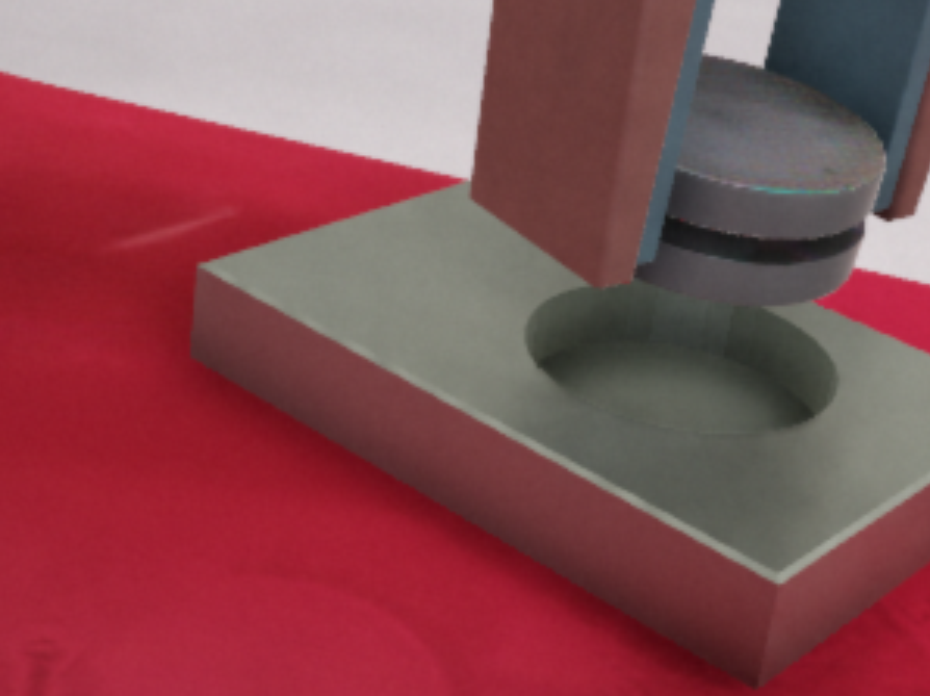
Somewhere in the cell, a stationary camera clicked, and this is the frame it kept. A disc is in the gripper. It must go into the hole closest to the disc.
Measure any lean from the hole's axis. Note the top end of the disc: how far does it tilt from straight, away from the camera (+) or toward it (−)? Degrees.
-3°

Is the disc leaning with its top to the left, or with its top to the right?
Top to the right

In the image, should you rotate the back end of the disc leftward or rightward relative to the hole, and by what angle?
Leftward, 5°

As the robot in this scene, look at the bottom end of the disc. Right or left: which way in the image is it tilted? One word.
left
